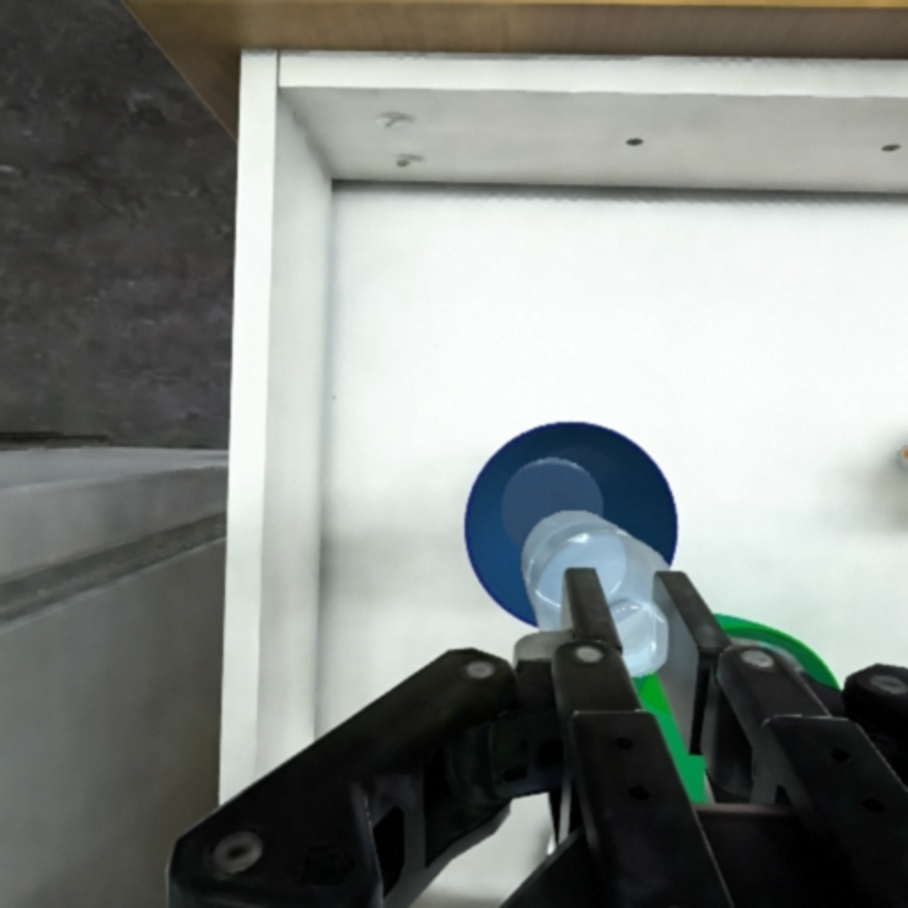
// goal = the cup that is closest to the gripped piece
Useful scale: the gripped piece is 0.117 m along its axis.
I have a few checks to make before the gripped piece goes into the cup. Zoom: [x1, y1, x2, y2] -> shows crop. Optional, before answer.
[340, 310, 780, 750]
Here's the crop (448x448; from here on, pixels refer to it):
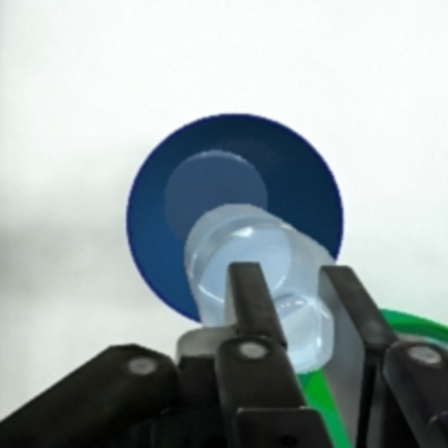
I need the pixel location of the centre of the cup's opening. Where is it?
(234, 221)
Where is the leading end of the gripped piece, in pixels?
(237, 256)
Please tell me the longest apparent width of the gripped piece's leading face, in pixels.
107 px
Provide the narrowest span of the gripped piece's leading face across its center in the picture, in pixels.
105 px
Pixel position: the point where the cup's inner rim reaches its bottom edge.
(234, 326)
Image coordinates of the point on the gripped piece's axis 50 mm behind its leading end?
(255, 280)
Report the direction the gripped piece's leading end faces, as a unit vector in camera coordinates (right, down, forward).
[0.05, 0.00, 1.00]
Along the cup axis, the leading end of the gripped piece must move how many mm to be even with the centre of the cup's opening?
Can't tell exactly when looking along the axis: roughly 0 to 7 mm. A look from the side would settle it.
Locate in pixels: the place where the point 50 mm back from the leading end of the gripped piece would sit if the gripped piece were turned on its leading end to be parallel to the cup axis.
(257, 283)
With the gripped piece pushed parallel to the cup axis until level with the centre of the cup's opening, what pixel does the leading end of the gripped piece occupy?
(236, 254)
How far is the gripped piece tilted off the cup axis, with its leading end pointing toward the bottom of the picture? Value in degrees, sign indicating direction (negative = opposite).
1
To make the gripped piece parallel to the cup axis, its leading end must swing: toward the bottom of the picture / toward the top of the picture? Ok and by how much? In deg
Up, 1°
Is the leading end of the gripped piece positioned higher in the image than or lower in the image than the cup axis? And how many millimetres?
Lower, 12 mm
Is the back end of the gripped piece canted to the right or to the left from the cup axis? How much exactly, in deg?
Left, 1°
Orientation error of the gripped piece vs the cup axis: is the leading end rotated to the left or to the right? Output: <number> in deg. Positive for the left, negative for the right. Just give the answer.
-1
